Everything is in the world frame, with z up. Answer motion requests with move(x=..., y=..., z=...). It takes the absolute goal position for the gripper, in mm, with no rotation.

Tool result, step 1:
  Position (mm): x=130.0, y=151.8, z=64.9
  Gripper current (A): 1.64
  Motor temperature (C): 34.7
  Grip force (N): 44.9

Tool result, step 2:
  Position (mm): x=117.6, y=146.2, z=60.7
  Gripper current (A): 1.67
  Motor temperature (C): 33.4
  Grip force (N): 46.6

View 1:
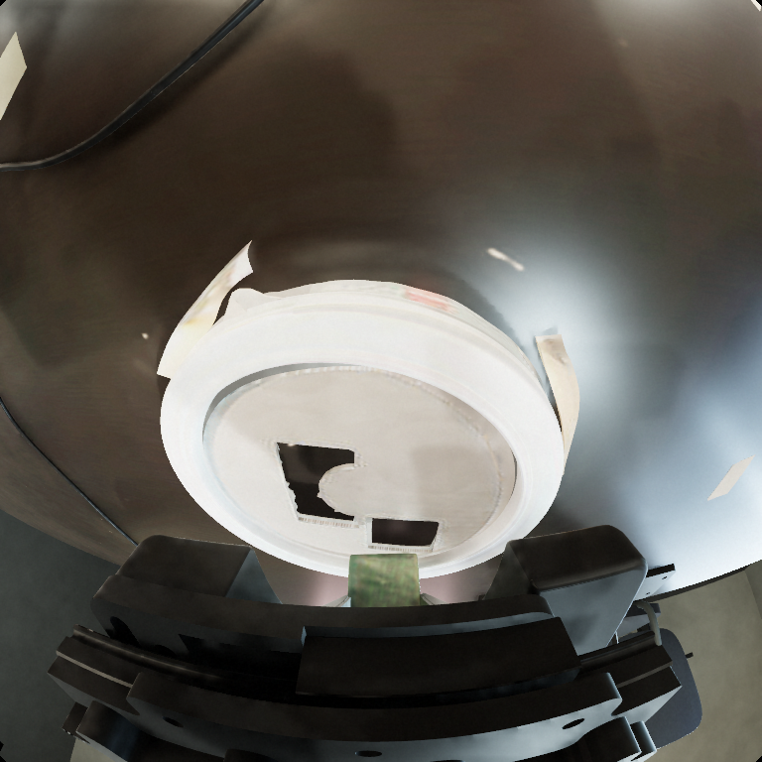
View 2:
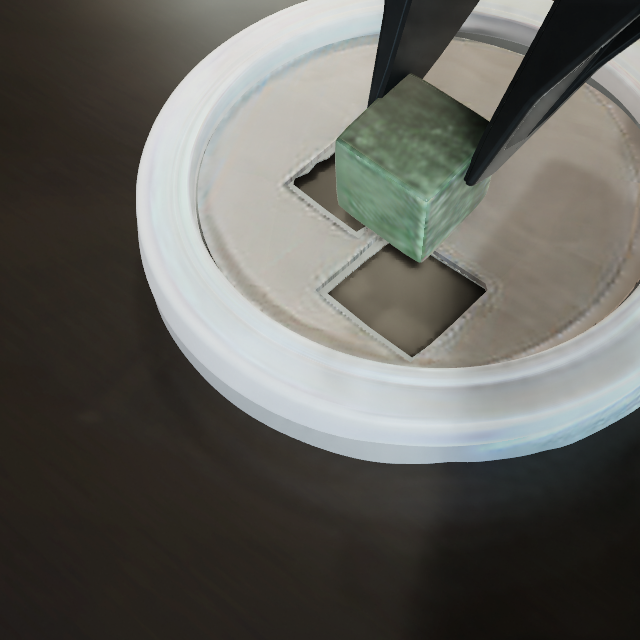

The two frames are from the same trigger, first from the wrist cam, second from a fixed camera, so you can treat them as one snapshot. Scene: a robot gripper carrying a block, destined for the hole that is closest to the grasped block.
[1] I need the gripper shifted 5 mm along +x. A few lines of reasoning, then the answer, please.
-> Now at x=117.6, y=146.2, z=60.7
Move by x=5.0, y=0.0, z=0.0
x: 117.6 + 5.0 = 122.6
y: 146.2 + 0.0 = 146.2
z: 60.7 + 0.0 = 60.7
=> move(x=122.6, y=146.2, z=60.7)
